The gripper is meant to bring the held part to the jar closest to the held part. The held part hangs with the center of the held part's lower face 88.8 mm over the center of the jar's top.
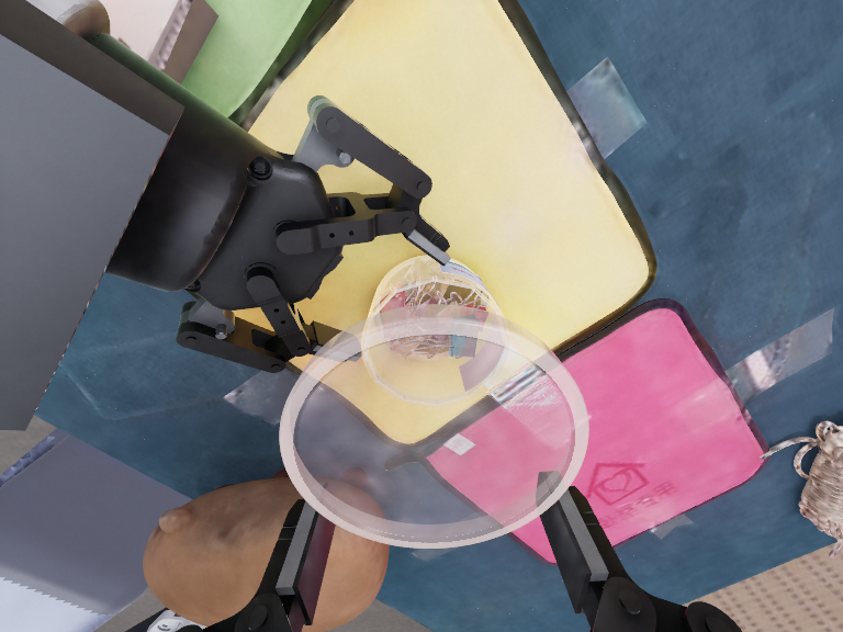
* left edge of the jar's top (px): (365, 356)

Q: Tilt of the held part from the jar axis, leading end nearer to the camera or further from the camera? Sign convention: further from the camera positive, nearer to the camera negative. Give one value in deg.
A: 0
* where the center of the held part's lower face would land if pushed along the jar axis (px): (423, 326)
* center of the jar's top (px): (435, 348)

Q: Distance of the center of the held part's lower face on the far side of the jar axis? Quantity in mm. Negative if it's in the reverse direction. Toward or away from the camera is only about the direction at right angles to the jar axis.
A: -17
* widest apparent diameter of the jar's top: 142 px
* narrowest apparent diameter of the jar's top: 123 px
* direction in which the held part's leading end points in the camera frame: [-0.01, -0.41, 0.91]
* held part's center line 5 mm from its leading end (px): (433, 446)
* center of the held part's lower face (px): (433, 434)

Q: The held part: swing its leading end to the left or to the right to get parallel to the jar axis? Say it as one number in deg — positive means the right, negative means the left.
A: -1
